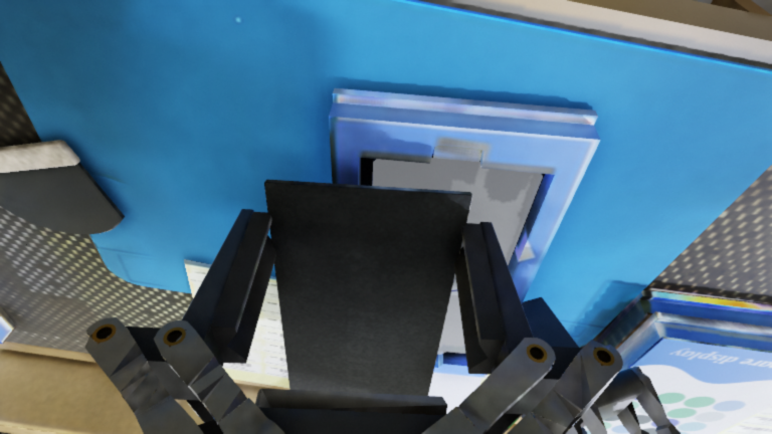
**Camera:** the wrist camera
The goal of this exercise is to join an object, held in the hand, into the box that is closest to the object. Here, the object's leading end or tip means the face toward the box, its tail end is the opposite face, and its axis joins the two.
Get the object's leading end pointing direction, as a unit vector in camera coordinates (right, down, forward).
[0.02, -0.60, 0.80]
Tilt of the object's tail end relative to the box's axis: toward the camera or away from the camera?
Toward
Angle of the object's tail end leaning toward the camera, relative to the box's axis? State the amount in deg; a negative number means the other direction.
9
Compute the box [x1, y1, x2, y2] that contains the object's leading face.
[265, 179, 472, 421]
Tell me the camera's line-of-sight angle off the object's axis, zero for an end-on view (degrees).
52
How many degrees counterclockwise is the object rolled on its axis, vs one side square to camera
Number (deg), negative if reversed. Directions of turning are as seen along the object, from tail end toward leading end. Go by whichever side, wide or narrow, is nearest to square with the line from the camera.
1
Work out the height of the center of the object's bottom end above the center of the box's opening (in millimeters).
31
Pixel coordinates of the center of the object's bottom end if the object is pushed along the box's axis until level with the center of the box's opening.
[369, 279]
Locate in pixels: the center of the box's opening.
[431, 285]
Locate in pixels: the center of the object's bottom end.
[362, 330]
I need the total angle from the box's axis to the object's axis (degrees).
9
